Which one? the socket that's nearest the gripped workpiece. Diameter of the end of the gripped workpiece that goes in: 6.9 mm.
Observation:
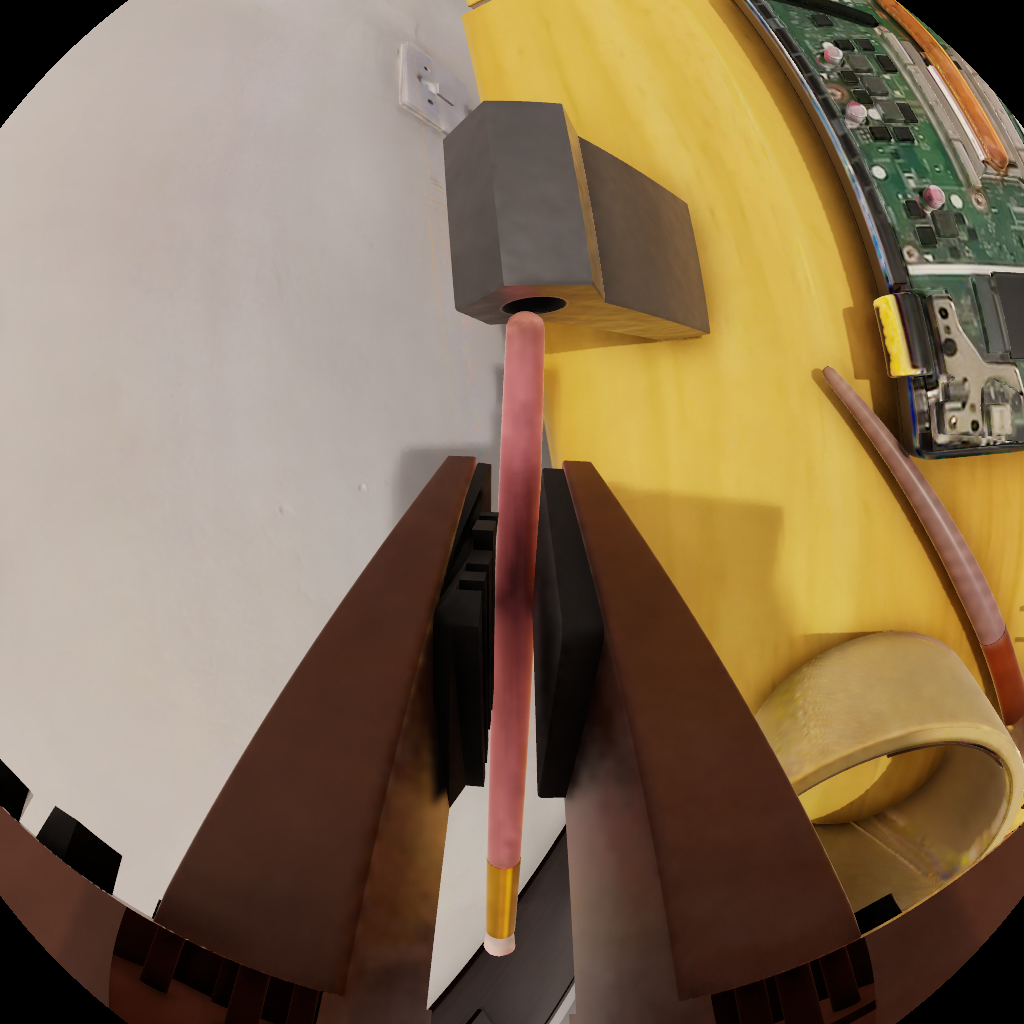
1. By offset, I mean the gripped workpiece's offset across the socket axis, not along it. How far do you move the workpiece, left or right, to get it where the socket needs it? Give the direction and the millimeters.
2 mm right
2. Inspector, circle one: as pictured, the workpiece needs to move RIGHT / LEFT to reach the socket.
Right
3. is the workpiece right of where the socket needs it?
no
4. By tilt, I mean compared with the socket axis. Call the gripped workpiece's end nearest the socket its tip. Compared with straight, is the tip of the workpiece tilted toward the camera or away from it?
The tip is tilted 8.7° away from the camera.
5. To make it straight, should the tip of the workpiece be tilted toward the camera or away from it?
The tip should be tilted 8.7° toward the camera.
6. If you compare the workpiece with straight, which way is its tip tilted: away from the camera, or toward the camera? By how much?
Away from the camera, 8.7 degrees
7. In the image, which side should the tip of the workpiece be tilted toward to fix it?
Left
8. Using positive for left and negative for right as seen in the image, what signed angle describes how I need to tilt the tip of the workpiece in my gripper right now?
7.0°
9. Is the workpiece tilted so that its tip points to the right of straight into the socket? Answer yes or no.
yes
